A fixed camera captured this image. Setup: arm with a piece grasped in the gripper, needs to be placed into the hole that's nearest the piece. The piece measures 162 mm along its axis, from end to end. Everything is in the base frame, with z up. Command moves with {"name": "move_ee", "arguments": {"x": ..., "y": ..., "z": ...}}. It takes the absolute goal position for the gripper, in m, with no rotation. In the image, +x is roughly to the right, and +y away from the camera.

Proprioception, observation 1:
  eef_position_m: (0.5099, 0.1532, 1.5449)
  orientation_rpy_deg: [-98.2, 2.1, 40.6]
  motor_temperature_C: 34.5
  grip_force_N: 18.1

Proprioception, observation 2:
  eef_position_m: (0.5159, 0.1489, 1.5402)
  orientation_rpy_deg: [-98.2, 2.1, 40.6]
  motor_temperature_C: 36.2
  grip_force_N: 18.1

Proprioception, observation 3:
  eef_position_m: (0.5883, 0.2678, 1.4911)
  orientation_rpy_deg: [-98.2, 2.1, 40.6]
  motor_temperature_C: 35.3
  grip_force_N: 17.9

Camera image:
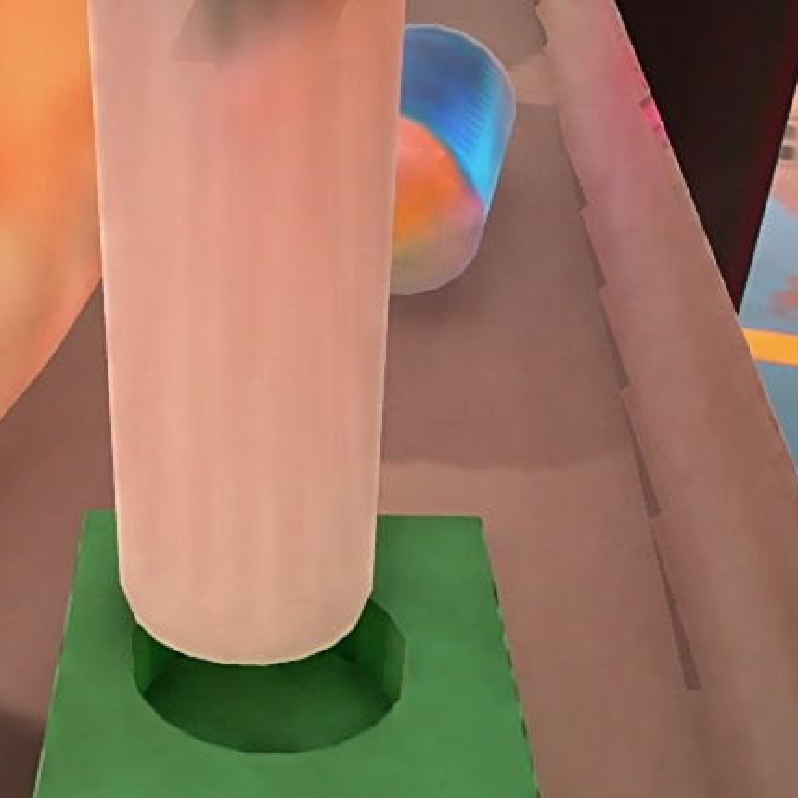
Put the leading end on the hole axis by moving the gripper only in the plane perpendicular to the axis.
{"name": "move_ee", "arguments": {"x": 0.5913, "y": 0.2574, "z": 1.4911}}
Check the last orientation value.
[-98.2, 2.1, 40.6]
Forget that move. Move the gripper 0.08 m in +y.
{"name": "move_ee", "arguments": {"x": 0.5883, "y": 0.3478, "z": 1.4911}}
